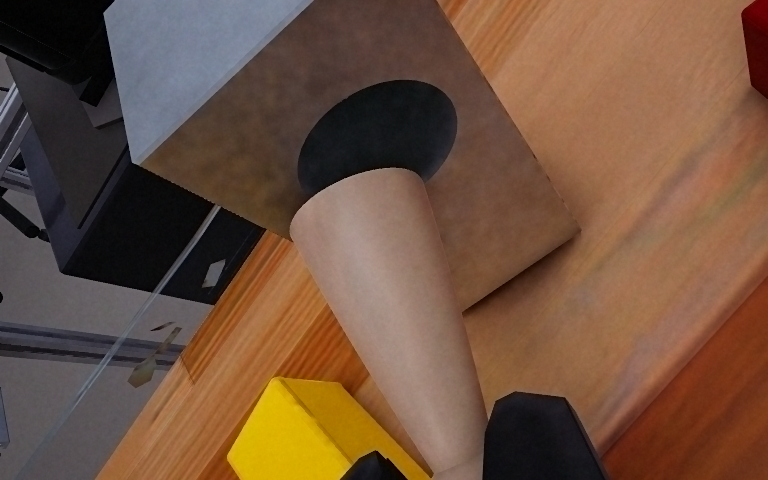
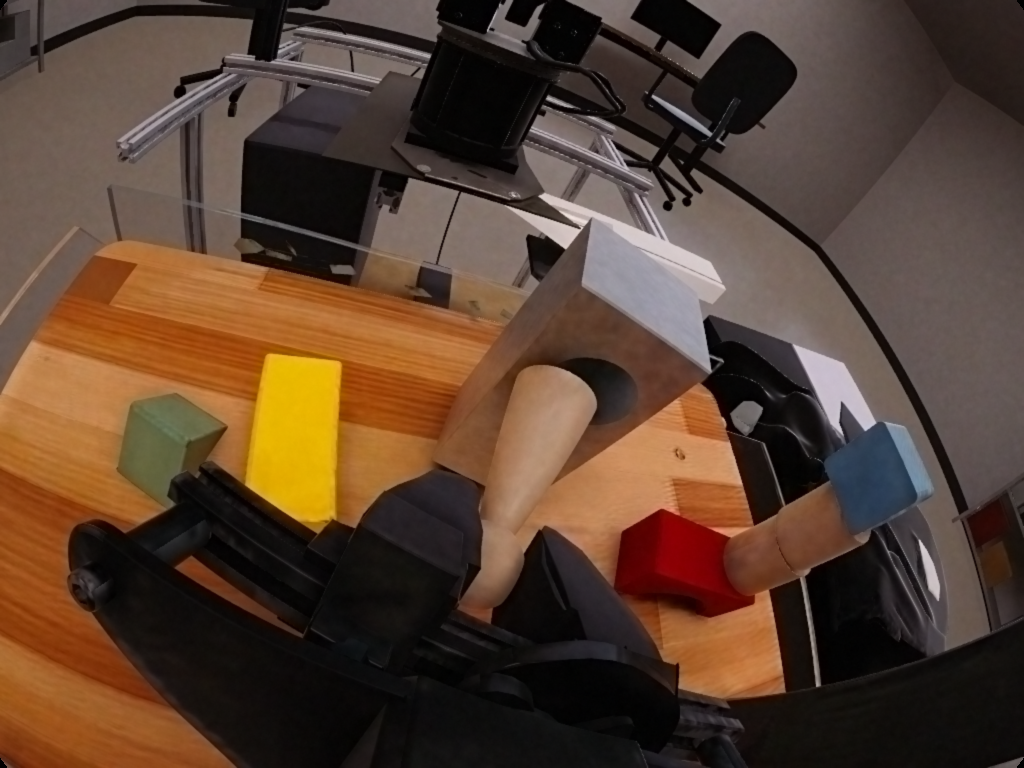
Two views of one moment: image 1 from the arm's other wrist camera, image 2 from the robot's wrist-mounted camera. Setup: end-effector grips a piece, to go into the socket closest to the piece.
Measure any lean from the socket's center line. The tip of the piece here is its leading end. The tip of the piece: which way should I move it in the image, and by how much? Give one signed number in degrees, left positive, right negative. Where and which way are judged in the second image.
10°
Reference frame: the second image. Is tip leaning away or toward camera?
toward
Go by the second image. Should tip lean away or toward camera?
away
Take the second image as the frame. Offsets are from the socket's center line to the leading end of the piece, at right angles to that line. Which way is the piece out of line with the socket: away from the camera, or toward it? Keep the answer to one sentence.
It is out of line toward the camera.
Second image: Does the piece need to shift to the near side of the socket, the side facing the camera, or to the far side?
far
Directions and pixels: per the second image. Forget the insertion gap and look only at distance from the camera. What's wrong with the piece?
Too close to the camera.
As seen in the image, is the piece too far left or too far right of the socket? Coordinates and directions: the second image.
Too far left
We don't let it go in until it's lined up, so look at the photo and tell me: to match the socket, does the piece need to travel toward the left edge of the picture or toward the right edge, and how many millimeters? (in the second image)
Toward the right edge, 9 mm
